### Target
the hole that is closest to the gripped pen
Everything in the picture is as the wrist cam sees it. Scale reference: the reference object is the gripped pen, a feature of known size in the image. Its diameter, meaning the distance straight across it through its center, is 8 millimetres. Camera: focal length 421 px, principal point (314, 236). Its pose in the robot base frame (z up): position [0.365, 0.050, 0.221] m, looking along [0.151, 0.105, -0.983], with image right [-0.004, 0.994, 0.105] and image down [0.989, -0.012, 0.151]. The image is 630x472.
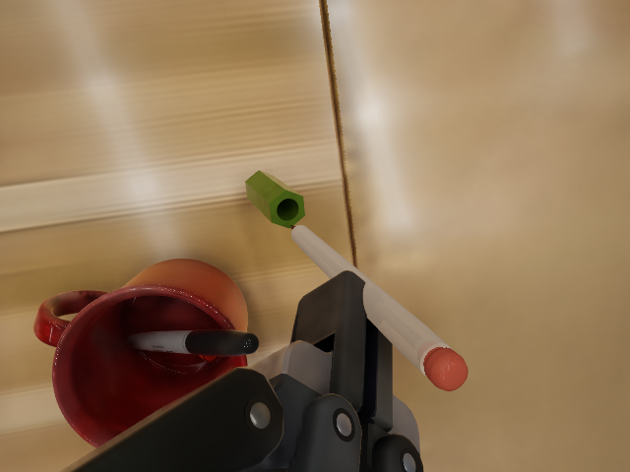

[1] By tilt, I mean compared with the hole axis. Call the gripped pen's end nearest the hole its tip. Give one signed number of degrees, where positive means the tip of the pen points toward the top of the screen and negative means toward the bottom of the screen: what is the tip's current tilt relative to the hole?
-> -6
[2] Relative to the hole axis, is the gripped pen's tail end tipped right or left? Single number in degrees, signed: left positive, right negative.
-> 5
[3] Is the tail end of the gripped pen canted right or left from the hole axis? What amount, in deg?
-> left, 5°
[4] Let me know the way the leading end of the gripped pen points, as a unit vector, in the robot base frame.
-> [-0.10, -0.19, -0.98]
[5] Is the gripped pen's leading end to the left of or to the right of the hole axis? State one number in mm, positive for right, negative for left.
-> 0.5
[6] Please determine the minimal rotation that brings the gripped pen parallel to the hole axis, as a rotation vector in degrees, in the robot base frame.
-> [-6, 5, 0]
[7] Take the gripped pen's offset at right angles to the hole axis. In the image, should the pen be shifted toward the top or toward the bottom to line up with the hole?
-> Toward the top
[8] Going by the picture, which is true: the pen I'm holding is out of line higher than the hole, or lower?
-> lower
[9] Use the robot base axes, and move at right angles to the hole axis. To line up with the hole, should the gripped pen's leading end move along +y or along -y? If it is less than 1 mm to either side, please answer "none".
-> none
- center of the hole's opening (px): (287, 209)
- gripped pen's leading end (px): (291, 225)
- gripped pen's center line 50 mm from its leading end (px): (326, 258)
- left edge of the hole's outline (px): (276, 211)
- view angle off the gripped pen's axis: 19°
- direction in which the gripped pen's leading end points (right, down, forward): [-0.29, -0.25, 0.92]
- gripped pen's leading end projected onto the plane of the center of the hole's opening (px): (289, 224)
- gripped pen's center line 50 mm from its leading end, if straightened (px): (338, 269)
